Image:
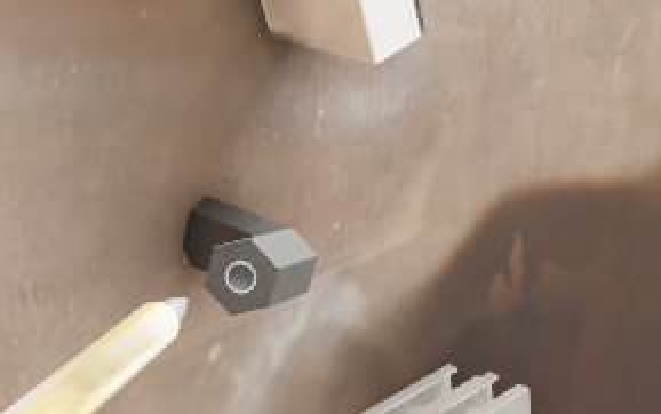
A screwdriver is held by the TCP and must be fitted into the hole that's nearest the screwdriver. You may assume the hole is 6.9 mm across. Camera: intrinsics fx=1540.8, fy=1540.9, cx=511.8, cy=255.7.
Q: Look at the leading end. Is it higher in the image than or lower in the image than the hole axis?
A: lower
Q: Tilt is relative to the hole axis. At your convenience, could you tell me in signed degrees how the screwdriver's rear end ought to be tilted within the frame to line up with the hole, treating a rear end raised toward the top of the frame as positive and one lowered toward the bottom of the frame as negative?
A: +6°
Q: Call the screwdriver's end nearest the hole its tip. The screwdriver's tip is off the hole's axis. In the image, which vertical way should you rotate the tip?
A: Down
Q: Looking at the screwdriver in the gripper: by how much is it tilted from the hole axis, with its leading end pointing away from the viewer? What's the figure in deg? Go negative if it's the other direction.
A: 9
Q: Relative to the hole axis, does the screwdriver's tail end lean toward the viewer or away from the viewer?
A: toward
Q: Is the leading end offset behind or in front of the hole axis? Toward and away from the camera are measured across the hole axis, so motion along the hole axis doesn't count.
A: behind
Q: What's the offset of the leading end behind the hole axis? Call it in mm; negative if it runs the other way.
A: 2
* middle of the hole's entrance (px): (240, 277)
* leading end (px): (183, 301)
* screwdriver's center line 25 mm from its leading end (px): (157, 323)
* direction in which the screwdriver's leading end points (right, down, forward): [0.01, -0.16, 0.99]
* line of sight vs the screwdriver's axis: 16 degrees
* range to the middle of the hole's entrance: 38.6 cm
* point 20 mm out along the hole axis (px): (209, 287)
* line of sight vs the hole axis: 22 degrees
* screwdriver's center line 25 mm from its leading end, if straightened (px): (136, 316)
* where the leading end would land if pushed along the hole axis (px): (234, 285)
